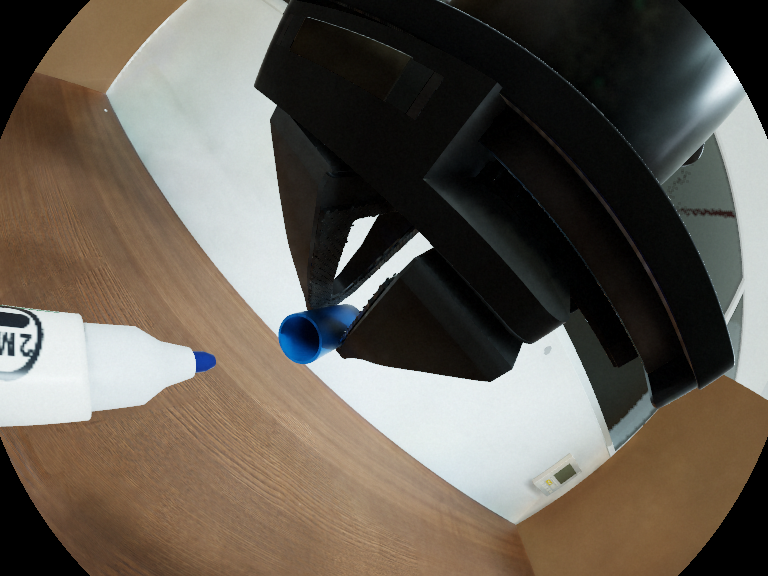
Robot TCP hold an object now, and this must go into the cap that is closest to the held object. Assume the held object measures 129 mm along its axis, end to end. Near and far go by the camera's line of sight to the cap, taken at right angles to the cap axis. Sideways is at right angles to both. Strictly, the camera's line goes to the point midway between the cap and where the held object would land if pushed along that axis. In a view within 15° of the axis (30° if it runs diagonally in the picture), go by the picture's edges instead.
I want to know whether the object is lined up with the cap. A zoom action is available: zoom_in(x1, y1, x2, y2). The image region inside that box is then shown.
zoom_in(40, 180, 380, 520)
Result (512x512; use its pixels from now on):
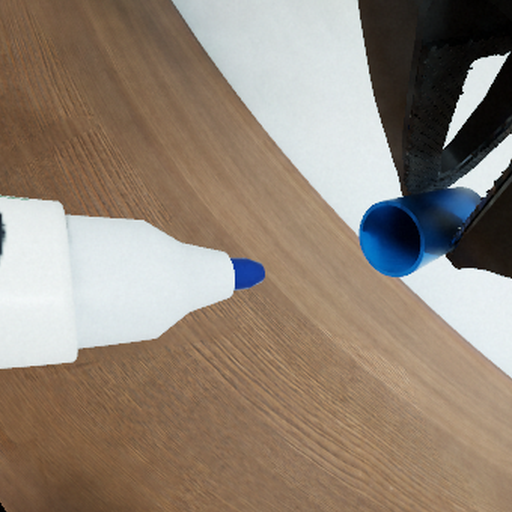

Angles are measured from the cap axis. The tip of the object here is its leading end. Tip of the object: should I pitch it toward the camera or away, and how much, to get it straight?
Away, 4°

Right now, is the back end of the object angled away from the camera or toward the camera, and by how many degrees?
Away from the camera, 4 degrees
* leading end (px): (263, 271)
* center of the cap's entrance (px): (390, 239)
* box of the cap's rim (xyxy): [362, 205, 420, 273]
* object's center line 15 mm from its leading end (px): (163, 278)
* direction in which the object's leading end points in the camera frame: [0.36, 0.11, 0.93]
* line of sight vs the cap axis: 34°
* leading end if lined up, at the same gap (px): (269, 283)
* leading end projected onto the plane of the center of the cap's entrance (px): (386, 232)
